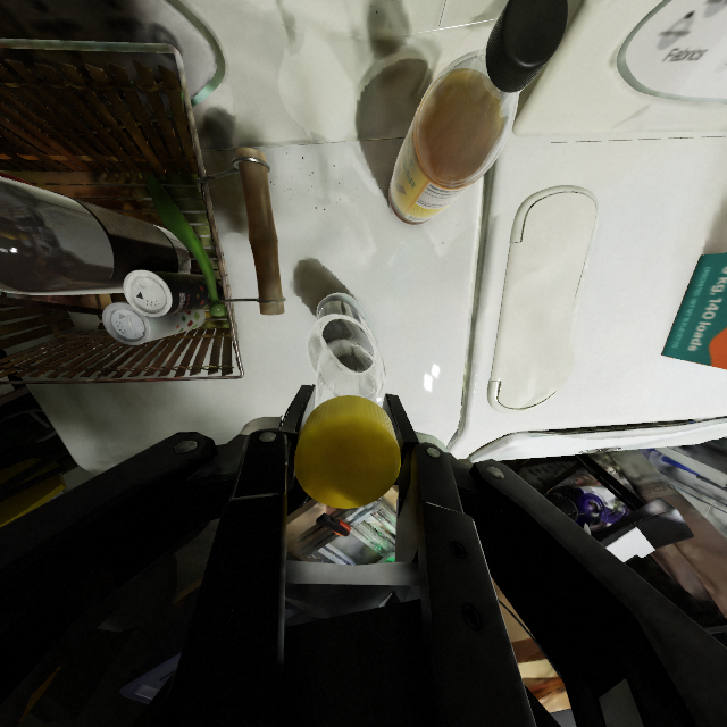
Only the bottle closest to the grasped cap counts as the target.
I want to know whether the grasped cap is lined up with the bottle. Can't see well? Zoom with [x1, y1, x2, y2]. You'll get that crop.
[300, 350, 440, 490]
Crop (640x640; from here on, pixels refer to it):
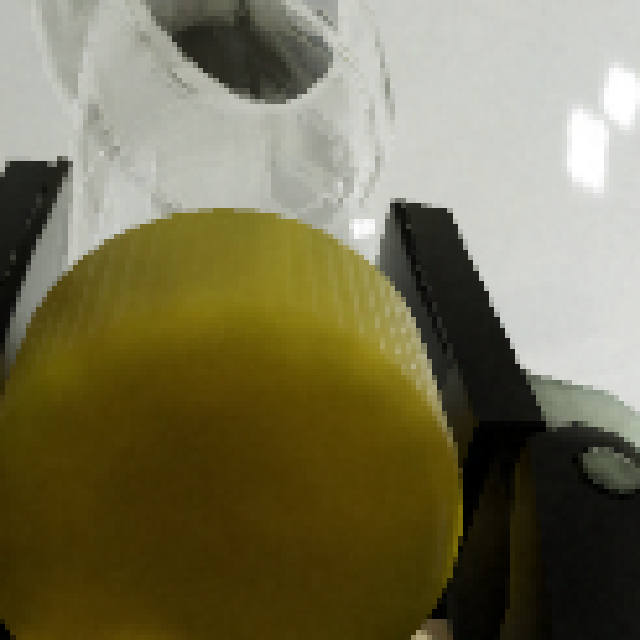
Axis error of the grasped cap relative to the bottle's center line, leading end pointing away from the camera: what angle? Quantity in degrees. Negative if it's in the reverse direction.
+3.3
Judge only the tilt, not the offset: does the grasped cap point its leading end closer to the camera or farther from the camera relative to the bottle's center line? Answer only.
farther
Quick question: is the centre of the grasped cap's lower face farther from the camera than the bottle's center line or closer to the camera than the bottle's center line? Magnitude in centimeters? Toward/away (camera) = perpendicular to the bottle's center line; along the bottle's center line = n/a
closer, 0.08 cm
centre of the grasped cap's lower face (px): (223, 398)
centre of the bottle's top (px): (222, 330)
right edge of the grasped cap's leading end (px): (427, 397)
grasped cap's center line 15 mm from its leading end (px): (221, 524)
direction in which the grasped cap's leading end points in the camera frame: [-0.06, -0.26, 0.96]
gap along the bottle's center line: 1.11 cm
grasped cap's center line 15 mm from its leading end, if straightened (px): (220, 534)
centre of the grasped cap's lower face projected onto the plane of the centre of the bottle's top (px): (224, 323)
